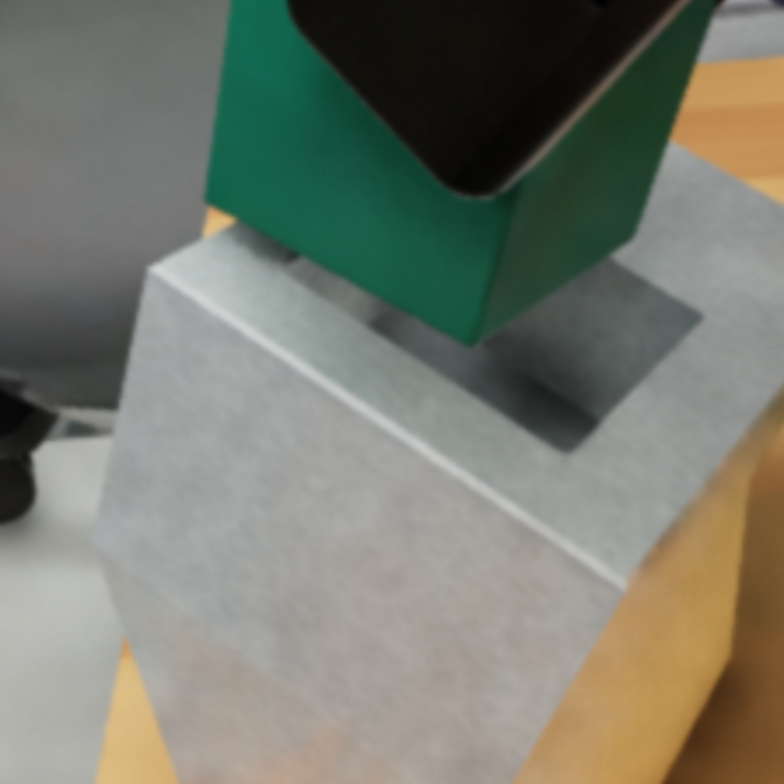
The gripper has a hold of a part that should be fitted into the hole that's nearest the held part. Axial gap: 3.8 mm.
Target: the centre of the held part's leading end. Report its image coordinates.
(426,223)
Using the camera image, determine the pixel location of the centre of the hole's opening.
(504,293)
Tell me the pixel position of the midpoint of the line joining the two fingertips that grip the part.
(527,21)
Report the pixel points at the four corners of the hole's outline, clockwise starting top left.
(279,269), (455,164), (706,315), (566,457)
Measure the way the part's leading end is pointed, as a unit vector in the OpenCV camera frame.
[-0.19, 0.78, 0.60]
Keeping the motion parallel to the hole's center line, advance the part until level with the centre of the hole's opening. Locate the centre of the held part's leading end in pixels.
(414,256)
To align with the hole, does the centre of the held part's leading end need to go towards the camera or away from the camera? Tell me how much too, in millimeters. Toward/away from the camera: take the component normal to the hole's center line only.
towards, 0.5 mm
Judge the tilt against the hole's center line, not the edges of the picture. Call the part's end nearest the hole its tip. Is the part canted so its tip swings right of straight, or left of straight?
Right
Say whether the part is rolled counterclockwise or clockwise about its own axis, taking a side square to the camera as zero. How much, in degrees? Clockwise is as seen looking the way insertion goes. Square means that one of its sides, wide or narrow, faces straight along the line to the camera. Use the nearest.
clockwise, 28°
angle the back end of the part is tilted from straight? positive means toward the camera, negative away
-3°
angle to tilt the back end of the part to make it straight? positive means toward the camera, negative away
+3°
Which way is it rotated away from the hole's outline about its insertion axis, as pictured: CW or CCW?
CW
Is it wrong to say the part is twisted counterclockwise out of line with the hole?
Yes
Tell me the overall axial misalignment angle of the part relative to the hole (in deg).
7°
